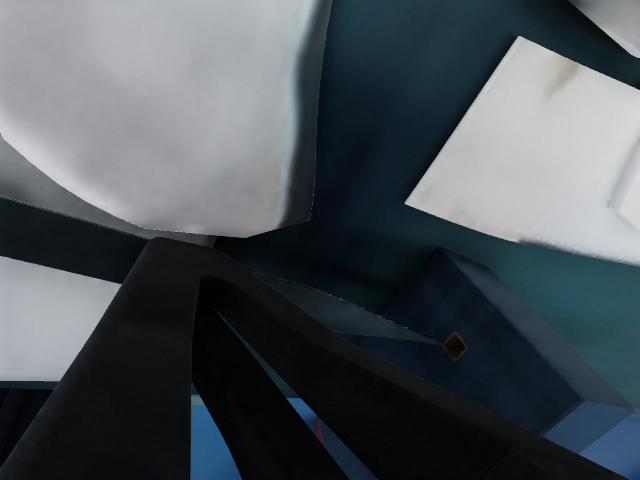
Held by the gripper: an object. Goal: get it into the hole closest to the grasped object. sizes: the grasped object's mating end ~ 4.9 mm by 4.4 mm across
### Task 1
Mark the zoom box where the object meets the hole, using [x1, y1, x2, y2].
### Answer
[350, 270, 490, 410]
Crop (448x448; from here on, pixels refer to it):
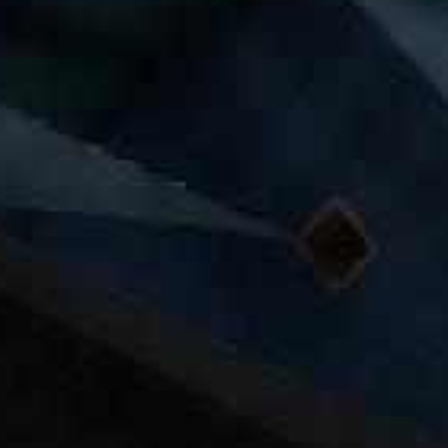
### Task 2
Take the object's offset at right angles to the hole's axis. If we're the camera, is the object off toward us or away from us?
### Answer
away from us
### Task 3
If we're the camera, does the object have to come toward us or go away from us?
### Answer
toward us
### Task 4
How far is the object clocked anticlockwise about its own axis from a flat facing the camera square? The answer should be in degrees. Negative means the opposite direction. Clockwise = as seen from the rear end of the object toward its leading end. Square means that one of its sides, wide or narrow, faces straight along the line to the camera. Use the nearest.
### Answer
-11
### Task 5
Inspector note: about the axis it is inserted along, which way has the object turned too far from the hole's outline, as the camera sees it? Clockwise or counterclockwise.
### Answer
counterclockwise
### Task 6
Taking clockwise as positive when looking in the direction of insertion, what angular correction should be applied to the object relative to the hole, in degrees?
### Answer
26°
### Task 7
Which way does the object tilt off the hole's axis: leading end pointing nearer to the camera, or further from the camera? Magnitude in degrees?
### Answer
0°
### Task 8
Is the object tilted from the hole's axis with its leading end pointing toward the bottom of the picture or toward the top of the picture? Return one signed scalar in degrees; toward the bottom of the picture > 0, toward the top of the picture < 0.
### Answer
1
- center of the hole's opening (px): (335, 244)
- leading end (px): (281, 229)
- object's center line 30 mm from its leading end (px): (39, 163)
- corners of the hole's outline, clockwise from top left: (335, 201), (371, 248), (334, 287), (301, 239)
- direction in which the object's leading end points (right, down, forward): [0.82, 0.31, 0.48]
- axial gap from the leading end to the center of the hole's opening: 2.1 mm
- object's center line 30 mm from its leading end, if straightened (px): (39, 170)
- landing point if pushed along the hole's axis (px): (296, 232)
